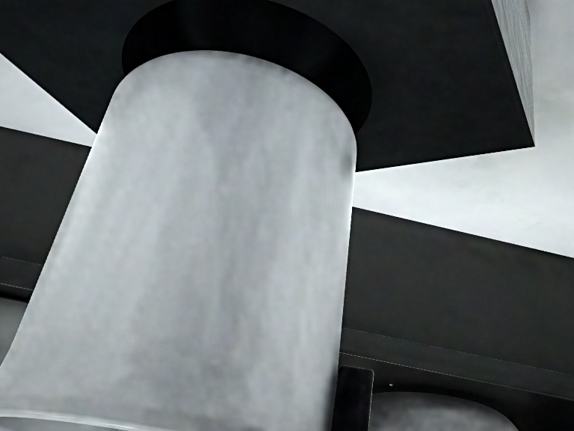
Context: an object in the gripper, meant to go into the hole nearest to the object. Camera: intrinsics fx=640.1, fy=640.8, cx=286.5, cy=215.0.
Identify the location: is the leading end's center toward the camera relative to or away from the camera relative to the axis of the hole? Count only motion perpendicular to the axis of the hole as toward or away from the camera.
Toward
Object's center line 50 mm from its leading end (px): [194, 305]
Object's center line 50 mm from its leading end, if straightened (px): [196, 304]
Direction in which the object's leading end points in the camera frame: [0.16, -0.88, 0.45]
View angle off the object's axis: 56.4°
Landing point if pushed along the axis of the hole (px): [246, 84]
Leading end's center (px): [237, 125]
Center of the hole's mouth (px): [246, 91]
